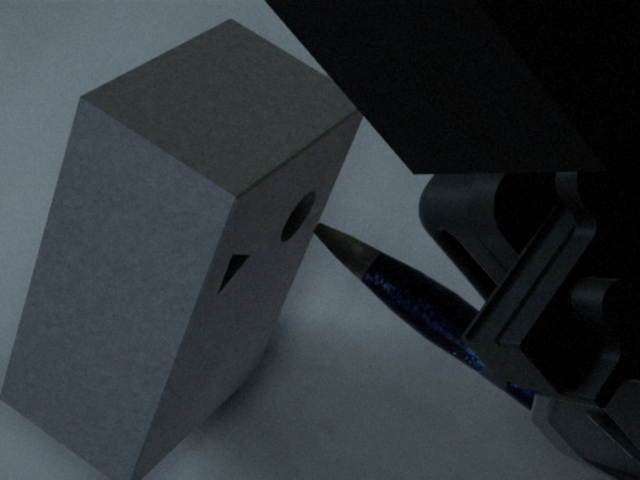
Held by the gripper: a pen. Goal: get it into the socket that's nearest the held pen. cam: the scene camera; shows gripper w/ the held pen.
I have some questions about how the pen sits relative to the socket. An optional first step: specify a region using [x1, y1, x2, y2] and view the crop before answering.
[220, 140, 450, 370]
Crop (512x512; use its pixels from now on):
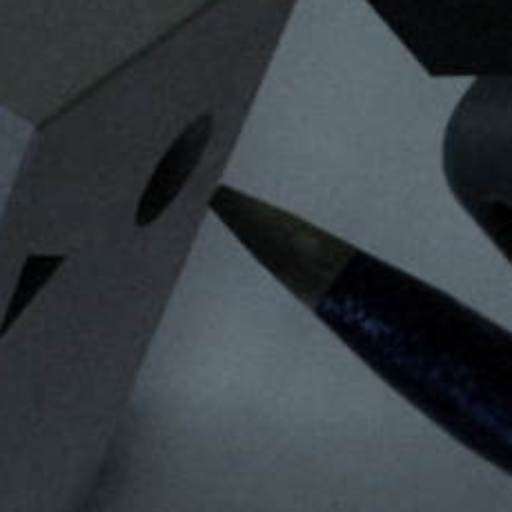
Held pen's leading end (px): [214, 194]
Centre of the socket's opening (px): [174, 170]
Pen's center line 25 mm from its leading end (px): [430, 347]
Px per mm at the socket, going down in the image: 10.5
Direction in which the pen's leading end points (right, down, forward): [-0.81, -0.58, 0.09]
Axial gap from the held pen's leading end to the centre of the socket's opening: 0.004 m
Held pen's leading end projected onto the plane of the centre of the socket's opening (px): [176, 169]
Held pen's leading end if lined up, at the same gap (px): [213, 194]
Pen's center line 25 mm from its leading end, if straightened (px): [435, 335]
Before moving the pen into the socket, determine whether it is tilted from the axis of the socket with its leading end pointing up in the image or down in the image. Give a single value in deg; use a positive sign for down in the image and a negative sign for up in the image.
-2.9
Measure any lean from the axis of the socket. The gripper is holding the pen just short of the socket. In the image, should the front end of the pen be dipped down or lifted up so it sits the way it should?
down
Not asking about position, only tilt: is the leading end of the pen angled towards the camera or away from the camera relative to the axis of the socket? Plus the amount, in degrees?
Towards, 7.6 degrees
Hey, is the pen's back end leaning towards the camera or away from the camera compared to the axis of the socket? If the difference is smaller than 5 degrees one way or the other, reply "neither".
Away
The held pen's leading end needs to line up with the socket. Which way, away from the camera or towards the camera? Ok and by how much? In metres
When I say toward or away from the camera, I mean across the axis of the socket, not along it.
0.000 m
